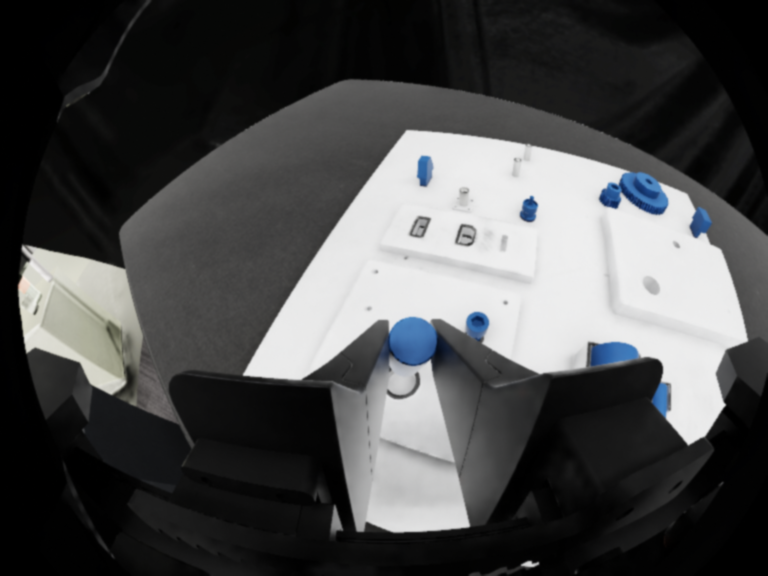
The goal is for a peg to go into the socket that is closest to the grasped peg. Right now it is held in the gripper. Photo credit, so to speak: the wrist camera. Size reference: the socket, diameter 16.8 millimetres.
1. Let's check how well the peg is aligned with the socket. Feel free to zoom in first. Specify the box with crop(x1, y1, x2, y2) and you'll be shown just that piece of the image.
crop(310, 250, 510, 450)
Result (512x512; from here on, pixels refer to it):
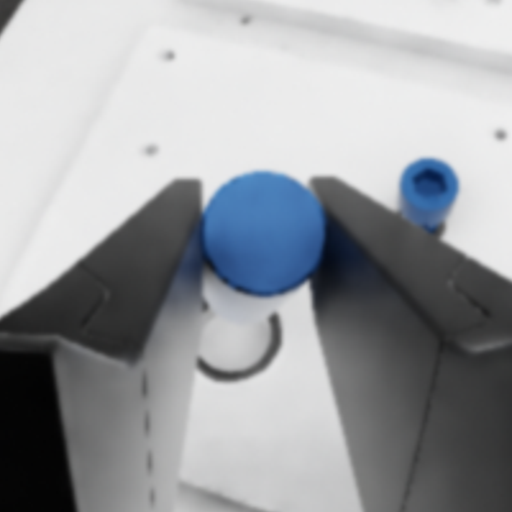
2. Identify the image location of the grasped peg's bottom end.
(244, 282)
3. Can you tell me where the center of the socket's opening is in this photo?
(232, 334)
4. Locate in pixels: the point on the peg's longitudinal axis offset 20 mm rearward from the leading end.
(250, 266)
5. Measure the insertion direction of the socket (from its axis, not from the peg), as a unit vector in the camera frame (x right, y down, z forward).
[0.15, 0.58, 0.80]
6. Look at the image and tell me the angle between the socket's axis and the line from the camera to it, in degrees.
19
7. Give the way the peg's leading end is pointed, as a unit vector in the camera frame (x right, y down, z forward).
[0.02, 0.36, 0.93]
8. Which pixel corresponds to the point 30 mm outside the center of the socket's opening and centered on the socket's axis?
(215, 284)
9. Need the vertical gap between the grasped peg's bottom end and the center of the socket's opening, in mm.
27.1
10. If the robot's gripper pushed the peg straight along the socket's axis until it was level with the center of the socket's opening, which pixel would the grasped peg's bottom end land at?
(255, 327)
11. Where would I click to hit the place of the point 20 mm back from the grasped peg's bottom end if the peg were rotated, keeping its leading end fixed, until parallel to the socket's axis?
(233, 237)
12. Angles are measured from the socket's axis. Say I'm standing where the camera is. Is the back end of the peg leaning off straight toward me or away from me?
Toward
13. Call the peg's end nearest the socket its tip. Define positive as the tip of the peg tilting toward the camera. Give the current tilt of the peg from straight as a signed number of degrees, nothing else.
-16
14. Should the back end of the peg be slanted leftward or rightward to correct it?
It should be slanted leftward.
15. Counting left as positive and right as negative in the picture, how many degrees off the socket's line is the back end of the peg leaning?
-4°
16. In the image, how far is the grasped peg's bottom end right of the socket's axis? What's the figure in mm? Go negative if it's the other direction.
5.2
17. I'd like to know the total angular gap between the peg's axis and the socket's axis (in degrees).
16
